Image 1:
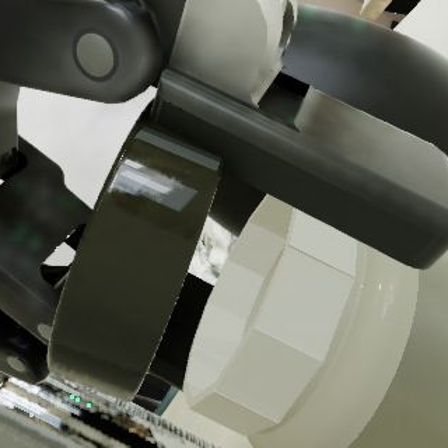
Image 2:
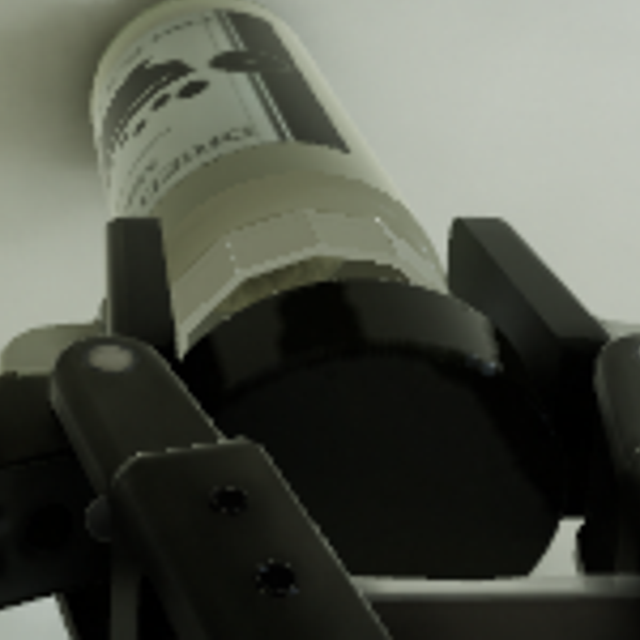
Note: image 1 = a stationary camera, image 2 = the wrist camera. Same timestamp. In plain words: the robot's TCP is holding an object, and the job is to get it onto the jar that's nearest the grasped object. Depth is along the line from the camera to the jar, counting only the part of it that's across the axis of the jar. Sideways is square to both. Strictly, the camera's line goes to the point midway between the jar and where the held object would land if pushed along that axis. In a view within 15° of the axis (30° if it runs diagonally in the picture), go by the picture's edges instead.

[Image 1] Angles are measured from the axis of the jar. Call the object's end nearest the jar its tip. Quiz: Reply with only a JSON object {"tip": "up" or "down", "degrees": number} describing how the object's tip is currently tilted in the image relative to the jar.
{"tip": "up", "degrees": 6}
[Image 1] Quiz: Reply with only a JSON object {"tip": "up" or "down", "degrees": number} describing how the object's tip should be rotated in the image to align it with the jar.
{"tip": "down", "degrees": 6}
